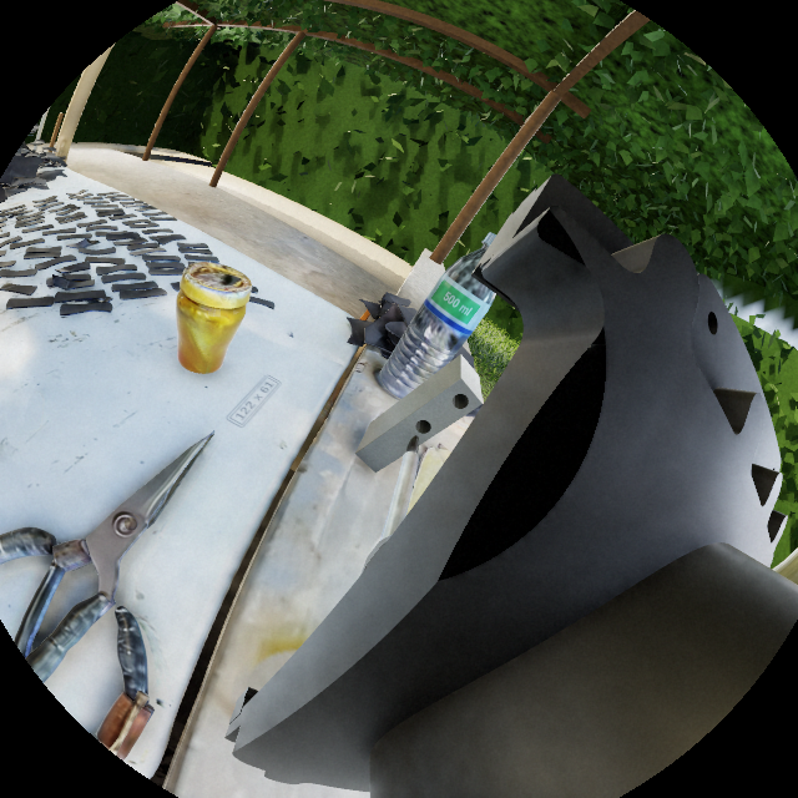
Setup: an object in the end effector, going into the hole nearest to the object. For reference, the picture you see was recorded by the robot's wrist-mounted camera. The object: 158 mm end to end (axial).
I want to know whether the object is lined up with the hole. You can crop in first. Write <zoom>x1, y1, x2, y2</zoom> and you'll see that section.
<zoom>340, 380, 470, 510</zoom>
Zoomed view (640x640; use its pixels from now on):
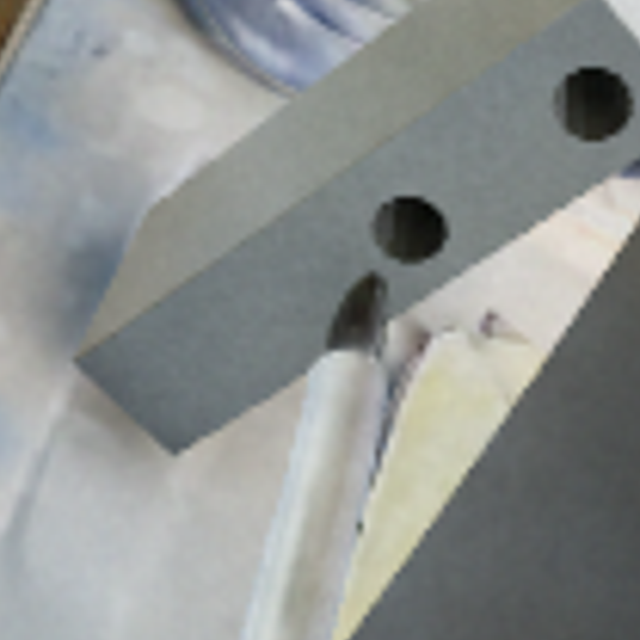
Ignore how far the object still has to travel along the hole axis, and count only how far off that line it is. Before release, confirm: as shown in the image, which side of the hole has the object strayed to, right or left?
Left
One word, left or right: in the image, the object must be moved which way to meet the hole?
right
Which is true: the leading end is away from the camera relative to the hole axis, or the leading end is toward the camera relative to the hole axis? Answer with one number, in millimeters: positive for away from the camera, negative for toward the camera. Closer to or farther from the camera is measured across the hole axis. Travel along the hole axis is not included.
-0.1
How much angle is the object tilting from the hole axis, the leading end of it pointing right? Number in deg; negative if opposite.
0
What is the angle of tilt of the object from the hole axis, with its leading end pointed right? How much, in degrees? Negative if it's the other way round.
0
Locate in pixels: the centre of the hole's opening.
(408, 230)
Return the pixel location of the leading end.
(373, 282)
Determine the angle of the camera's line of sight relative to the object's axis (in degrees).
34°
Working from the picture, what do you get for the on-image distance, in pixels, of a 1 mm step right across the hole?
7.0
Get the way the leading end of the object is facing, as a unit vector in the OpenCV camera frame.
[0.18, -0.44, 0.88]
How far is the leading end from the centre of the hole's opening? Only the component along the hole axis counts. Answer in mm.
14.8 mm
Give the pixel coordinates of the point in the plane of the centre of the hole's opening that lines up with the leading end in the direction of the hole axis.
(387, 224)
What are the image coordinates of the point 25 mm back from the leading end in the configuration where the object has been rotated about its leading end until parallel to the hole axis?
(345, 395)
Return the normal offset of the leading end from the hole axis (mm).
3.2 mm
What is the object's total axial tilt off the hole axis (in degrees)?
1°
